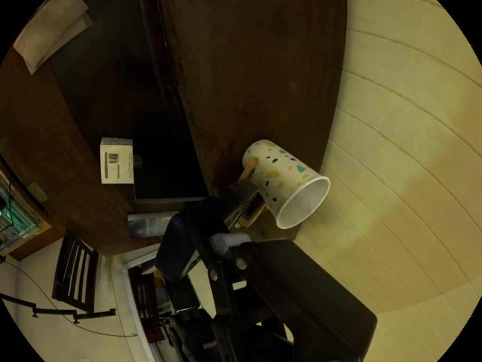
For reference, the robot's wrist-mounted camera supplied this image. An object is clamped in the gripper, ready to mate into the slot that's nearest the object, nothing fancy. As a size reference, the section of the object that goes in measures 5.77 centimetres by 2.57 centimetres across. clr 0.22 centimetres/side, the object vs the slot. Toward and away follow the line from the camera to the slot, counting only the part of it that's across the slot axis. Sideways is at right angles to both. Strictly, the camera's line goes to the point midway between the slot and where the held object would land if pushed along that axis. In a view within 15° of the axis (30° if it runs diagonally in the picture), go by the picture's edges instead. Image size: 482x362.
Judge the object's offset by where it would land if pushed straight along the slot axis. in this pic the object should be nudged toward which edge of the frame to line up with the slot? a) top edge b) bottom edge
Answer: b
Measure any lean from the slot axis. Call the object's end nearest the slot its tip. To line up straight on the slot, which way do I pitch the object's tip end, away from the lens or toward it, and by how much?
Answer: Toward the lens, 8.1°
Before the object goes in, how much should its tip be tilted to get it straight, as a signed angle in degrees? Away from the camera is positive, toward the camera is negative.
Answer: -8.1°
